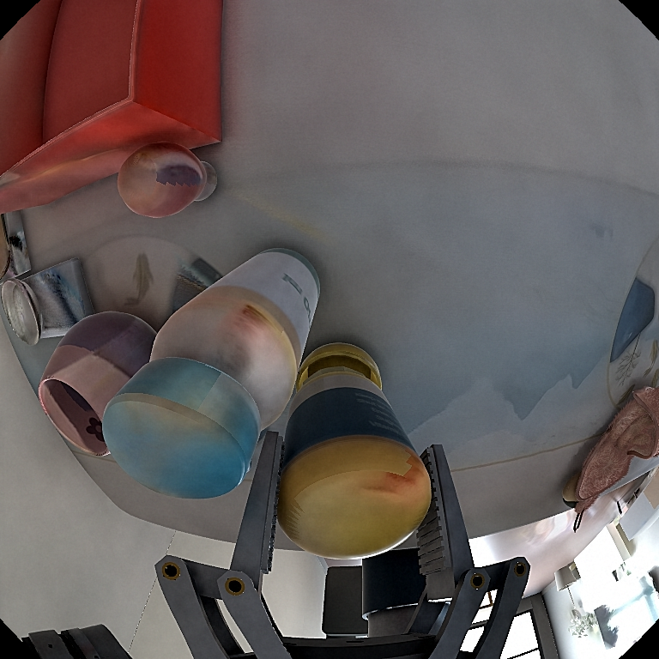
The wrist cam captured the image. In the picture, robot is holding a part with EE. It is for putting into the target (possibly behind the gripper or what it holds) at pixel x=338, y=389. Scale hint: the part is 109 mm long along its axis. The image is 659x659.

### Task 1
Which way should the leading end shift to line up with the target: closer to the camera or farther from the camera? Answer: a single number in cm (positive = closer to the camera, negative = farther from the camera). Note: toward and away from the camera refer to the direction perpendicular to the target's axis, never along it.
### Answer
0.23

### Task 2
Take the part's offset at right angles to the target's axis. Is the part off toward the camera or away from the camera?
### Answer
away from the camera

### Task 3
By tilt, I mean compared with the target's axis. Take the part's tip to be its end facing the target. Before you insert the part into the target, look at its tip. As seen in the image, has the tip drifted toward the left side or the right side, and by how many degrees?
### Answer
The left side, 6 degrees

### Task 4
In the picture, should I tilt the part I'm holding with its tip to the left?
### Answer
No

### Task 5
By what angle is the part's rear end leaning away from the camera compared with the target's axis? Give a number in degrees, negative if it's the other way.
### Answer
-13
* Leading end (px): (336, 403)
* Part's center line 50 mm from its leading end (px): (343, 444)
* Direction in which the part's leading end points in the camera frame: [-0.05, -0.20, 0.98]
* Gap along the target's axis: 1.29 cm
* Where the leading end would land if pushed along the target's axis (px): (336, 392)
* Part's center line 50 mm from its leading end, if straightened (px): (332, 458)
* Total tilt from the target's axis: 14 degrees
